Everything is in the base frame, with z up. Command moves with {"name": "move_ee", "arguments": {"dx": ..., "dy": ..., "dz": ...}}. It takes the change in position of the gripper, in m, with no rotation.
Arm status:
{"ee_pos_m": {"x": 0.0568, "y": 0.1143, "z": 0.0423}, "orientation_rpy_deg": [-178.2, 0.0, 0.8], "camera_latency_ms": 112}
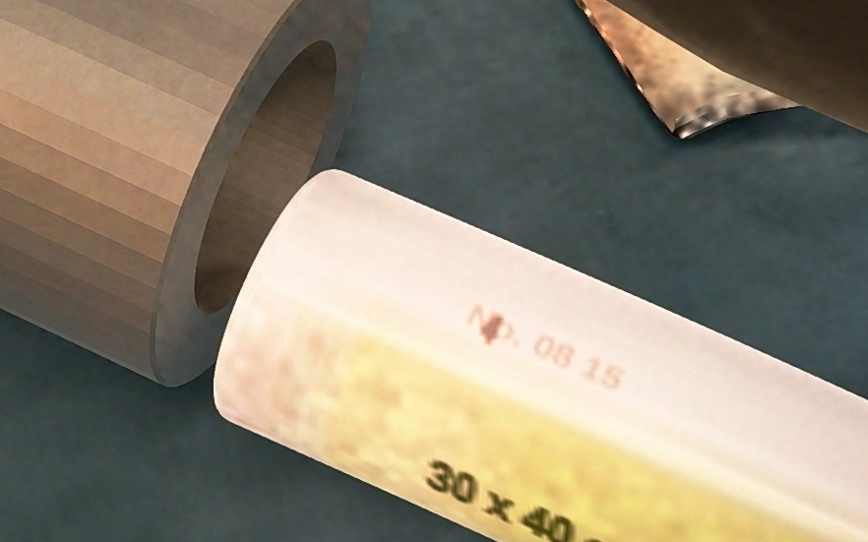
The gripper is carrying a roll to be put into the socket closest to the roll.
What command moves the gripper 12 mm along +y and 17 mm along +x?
{"name": "move_ee", "arguments": {"dx": 0.0170, "dy": 0.0120, "dz": 0.0000}}
